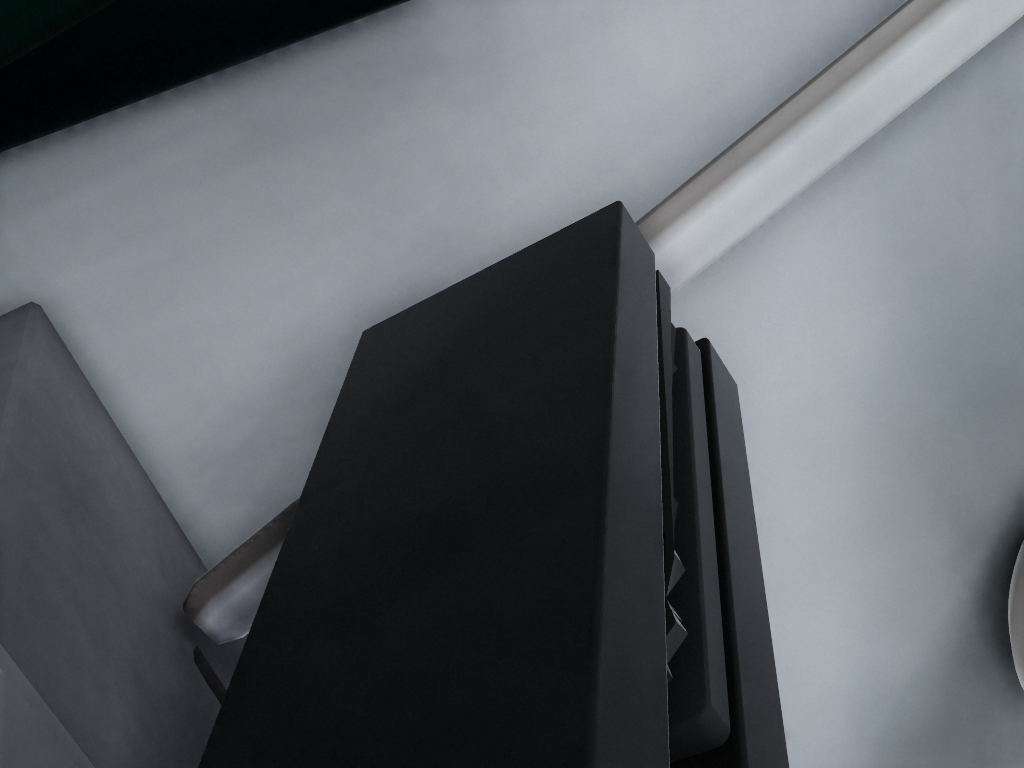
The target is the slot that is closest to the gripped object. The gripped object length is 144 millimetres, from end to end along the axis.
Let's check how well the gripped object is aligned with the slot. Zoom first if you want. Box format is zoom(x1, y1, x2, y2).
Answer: zoom(70, 458, 380, 768)
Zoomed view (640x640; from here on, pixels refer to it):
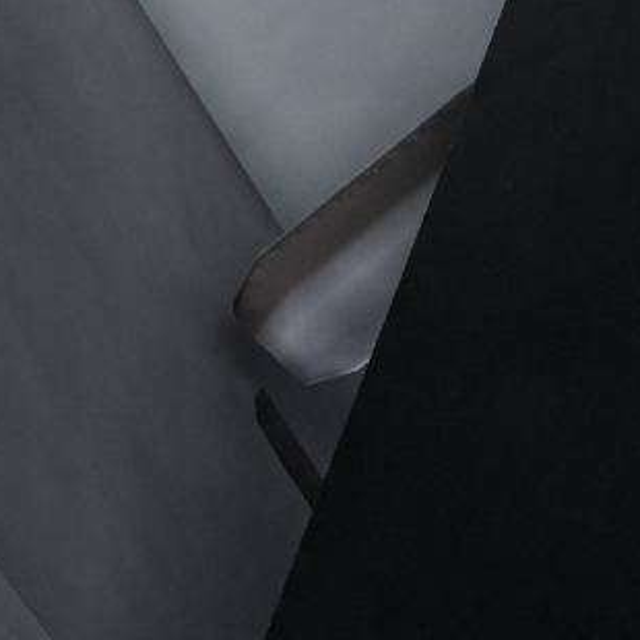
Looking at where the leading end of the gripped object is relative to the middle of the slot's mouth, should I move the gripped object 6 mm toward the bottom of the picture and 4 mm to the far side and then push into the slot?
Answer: Not yet. Swing the gripped object's rear end 13° toward the bottom of the picture and 2° to the far side, pivoting on its leading end. Then make that move, and push it straight in.
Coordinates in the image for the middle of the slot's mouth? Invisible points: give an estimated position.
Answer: [300, 467]
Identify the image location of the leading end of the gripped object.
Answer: [268, 337]
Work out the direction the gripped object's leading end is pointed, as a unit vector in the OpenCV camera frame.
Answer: [-0.78, 0.63, -0.07]
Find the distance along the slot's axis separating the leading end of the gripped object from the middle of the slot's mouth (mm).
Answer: 2 mm
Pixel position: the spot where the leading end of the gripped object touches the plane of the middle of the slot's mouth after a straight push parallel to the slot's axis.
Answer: [226, 358]
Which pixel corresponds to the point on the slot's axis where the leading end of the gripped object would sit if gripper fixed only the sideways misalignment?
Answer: [340, 447]
